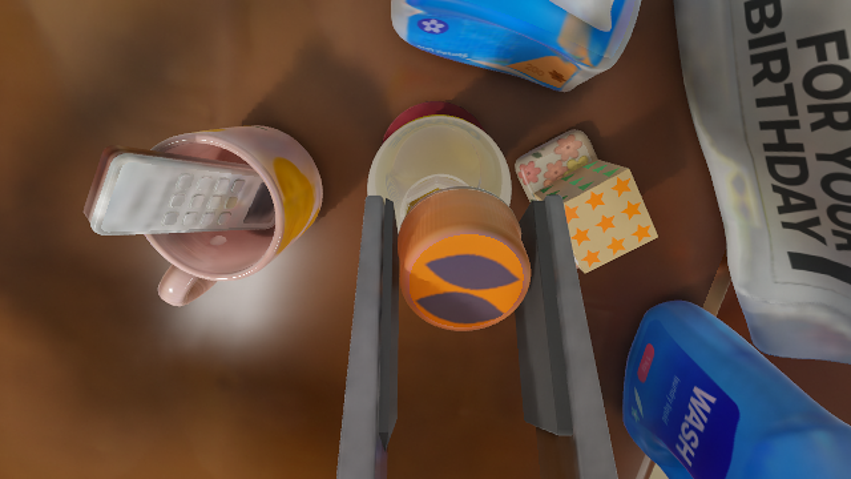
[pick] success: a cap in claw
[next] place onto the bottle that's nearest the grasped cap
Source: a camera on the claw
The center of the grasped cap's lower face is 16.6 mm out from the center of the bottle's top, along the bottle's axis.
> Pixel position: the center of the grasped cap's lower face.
(458, 241)

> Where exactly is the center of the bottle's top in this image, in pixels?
(441, 227)

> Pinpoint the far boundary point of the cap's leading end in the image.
(464, 290)

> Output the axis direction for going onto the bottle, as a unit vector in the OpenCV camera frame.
[0.02, -0.31, 0.95]

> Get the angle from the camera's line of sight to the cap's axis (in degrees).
31 deg

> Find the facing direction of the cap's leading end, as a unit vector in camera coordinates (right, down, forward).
[-0.01, -0.50, 0.87]

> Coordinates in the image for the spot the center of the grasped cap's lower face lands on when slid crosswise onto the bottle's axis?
(442, 243)

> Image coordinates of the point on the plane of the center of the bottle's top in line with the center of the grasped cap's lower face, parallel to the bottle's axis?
(455, 225)

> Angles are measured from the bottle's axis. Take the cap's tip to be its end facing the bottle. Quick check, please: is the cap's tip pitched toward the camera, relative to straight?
Yes

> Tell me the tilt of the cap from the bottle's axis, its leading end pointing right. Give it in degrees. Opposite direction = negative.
0

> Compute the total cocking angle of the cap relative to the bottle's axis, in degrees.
12 deg
